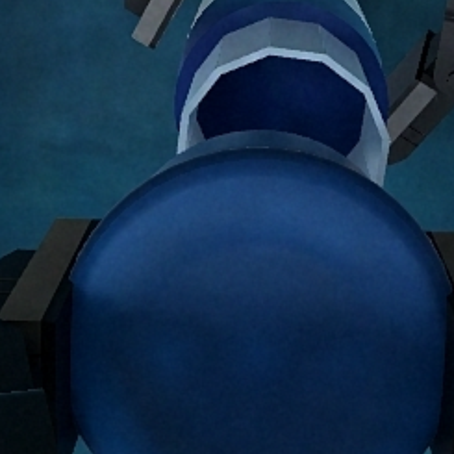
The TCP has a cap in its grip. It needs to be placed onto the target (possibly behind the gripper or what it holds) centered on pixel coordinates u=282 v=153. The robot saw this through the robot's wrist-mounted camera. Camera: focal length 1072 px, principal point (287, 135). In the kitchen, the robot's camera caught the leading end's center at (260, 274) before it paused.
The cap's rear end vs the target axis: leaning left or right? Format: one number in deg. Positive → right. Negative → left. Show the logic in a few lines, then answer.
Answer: Leading end at (260, 274)
30 mm back along its center line: (259, 335)
If it were straight, that would be at (257, 364)
The difference has a component of 1.9 px right
At about 7.83 px/mm, that's 1.9 / 7.83 = 0.2 mm
Its rear end leans asin(0.2 / 30) = 0° that way
So: 0
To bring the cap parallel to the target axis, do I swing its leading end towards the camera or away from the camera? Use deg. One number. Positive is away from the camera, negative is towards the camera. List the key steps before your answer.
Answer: If it were straight, the cap would be seen about 22° from end-on
It's seen about 15° from end-on
Its rear end leans 22 - 15 = 7° towards the camera, so its leading end points away from the camera
So: -7
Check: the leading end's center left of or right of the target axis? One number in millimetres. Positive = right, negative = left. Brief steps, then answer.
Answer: Leading end at (260, 274), target at (282, 153)
Gap along the axis ≈ 33.9 mm
Pushed straight on, it lands at (262, 203)
Its miss has a component of 20.6 px left
Scale that way ≈ 5.42 px/mm
Offset = 20.6 / 5.42 = 3.8 mm
So: -3.8
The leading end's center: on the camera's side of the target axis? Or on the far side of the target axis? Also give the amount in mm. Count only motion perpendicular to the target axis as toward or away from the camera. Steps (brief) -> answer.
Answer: Leading end at (260, 274), target at (282, 153)
Gap along the axis ≈ 33.9 mm
Pushed straight on, it lands at (262, 203)
Its miss has a component of 50.8 px away from the camera
Scale that way ≈ 5.18 px/mm
Offset = 50.8 / 5.18 = 9.8 mm
So: Far side, 9.8 mm
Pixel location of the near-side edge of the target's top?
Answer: (283, 46)
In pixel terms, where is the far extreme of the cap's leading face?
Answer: (260, 413)
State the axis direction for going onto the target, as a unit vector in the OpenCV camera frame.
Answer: [-0.01, -0.26, 0.97]
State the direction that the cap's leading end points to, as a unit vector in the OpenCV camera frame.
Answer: [-0.02, -0.13, 0.99]
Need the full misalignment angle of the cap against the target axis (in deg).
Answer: 7°
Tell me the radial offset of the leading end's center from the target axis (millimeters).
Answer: 10.5 mm
